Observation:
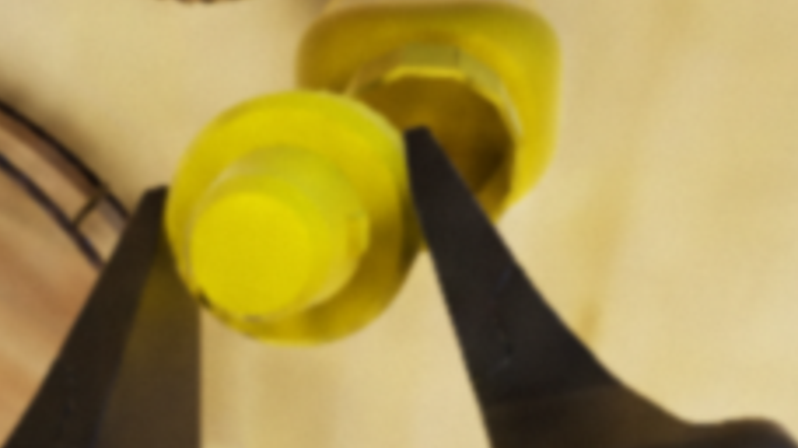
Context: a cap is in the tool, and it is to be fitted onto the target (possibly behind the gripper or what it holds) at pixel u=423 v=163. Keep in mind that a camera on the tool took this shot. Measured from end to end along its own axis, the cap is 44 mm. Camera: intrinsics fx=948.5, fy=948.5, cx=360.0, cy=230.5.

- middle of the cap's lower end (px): (308, 209)
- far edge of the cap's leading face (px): (284, 320)
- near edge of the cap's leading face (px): (334, 92)
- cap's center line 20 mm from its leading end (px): (286, 226)
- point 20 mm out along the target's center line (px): (420, 207)
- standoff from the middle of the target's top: 6.7 mm
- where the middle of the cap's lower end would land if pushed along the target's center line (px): (313, 194)
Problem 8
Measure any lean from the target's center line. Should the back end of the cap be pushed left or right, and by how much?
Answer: Right, 5°
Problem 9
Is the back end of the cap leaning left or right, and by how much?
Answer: Left, 5°
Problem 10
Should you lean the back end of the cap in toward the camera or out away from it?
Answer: away
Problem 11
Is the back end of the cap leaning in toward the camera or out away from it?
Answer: toward
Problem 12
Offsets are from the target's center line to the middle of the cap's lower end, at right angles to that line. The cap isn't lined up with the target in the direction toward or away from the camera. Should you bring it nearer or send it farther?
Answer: Nearer
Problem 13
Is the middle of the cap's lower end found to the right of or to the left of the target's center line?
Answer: left
